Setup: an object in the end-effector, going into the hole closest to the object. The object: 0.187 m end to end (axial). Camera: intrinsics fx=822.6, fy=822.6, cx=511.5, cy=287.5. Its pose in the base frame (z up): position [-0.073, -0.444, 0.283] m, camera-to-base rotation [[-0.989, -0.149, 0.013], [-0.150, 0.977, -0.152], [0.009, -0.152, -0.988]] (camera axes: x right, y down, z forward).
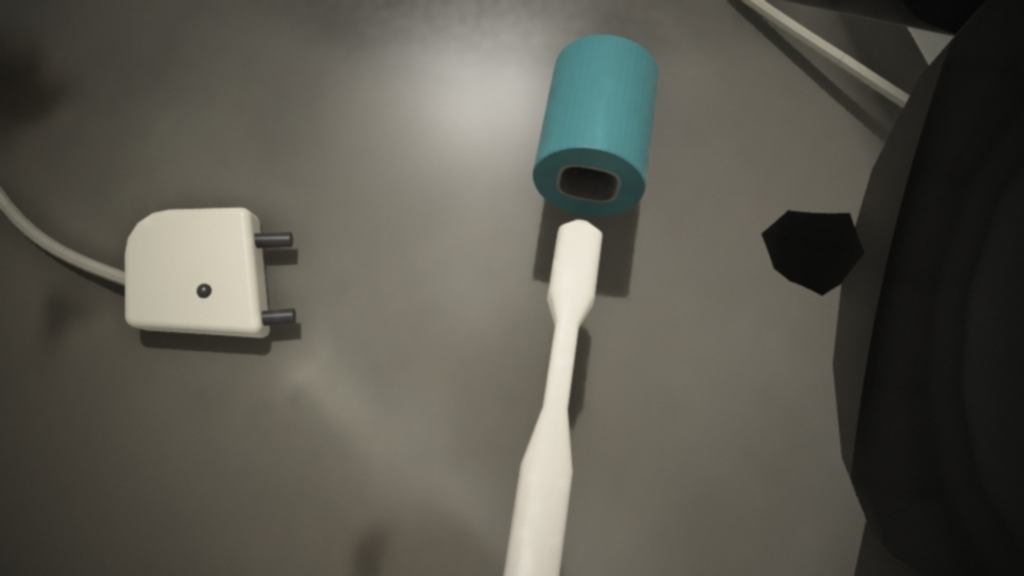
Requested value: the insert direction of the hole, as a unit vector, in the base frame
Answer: [-0.04, -0.94, -0.35]

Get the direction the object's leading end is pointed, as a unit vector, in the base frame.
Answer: [-0.02, -0.92, -0.39]

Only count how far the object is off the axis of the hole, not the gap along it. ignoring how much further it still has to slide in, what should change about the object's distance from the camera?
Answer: make it closer

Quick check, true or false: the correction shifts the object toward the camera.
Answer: True

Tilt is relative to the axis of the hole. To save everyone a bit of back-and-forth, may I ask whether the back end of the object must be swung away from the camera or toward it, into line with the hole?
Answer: Away

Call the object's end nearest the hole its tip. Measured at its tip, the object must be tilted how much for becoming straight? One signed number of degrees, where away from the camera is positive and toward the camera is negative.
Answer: -3°

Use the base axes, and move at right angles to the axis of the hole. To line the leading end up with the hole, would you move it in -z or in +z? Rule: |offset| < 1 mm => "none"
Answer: +z

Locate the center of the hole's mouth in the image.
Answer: (588, 184)

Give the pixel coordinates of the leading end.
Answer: (581, 224)

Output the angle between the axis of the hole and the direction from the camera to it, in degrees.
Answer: 53 deg

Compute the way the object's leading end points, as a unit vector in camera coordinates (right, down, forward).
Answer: [0.16, -0.84, 0.52]

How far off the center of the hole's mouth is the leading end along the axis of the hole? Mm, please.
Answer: 10 mm

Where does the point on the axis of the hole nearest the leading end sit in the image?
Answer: (583, 213)

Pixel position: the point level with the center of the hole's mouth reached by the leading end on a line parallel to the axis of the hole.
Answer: (586, 195)
